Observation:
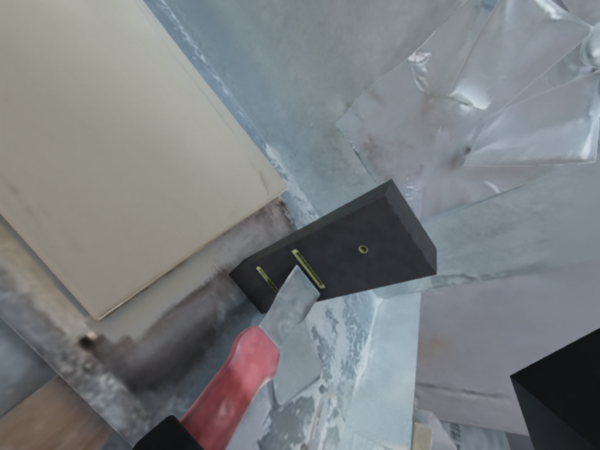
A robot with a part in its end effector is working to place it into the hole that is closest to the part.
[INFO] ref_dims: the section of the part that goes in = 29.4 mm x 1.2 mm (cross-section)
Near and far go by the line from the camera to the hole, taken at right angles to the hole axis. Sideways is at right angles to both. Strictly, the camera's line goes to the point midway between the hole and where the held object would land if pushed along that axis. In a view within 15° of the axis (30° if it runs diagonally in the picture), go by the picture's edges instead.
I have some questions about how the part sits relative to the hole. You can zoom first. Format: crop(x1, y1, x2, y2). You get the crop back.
crop(150, 210, 370, 430)
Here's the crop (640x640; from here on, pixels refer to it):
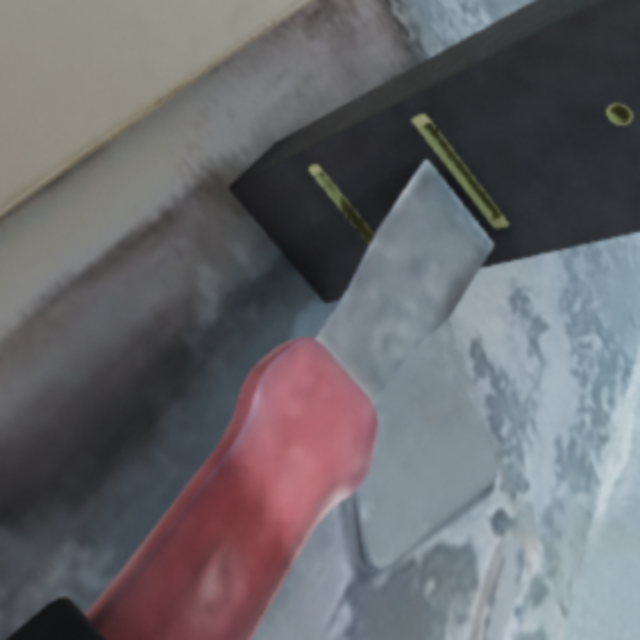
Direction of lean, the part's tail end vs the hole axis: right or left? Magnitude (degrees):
1 degree left
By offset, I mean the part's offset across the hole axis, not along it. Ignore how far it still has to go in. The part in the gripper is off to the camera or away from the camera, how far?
Away from the camera, 3.0 mm.
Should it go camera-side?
Yes.
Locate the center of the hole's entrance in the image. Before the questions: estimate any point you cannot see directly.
(460, 172)
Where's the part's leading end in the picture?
(460, 201)
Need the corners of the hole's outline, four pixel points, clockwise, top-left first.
(417, 127), (430, 121), (503, 217), (490, 221)
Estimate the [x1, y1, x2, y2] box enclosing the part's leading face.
[425, 158, 495, 242]
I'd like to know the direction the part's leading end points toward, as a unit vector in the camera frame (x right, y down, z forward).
[0.46, -0.47, 0.75]
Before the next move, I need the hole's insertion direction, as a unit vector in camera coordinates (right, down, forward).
[0.45, -0.48, 0.76]
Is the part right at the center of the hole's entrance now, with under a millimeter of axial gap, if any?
no
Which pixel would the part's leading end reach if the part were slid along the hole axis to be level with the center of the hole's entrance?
(469, 187)
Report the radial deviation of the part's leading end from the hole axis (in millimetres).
5.0
